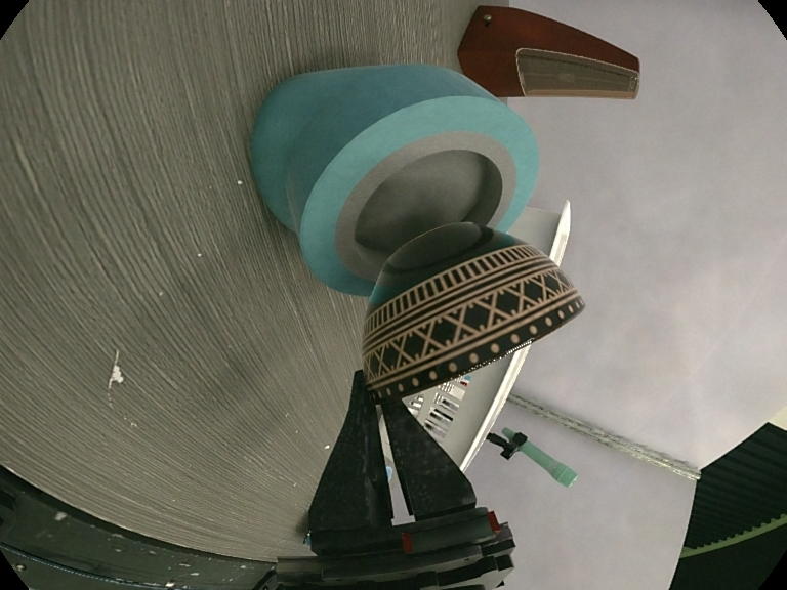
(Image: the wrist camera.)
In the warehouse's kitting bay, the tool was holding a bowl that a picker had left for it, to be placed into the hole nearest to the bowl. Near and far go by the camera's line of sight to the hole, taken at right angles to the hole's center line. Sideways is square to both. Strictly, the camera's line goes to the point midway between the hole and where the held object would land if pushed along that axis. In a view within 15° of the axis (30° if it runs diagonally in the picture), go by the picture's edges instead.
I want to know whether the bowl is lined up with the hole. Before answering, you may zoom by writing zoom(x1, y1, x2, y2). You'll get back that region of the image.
zoom(210, 90, 560, 440)
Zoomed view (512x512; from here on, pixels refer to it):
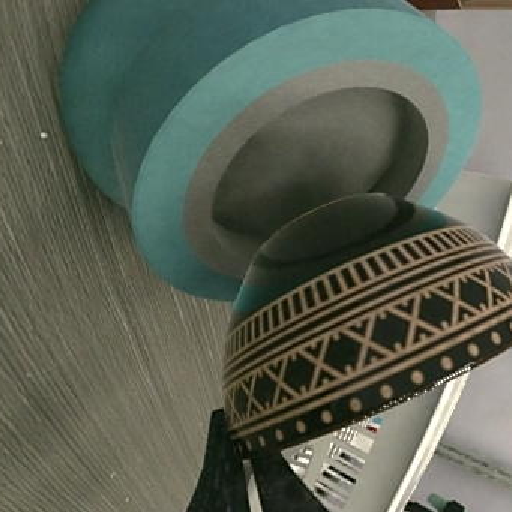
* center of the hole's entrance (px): [327, 188]
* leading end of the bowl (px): [323, 232]
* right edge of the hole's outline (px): [427, 128]
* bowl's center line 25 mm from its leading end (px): [353, 296]
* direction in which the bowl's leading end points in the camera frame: [-0.38, -0.90, 0.23]
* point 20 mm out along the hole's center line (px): [354, 230]
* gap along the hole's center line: 8 mm
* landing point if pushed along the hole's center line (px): [313, 216]
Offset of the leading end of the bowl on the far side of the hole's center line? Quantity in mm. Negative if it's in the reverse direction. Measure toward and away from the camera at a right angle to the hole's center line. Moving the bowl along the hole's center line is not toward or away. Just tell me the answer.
+10
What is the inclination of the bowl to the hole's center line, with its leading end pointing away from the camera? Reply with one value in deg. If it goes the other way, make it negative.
-13.8
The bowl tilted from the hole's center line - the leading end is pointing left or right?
right
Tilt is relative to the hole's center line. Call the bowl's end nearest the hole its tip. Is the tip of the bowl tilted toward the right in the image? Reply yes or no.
yes
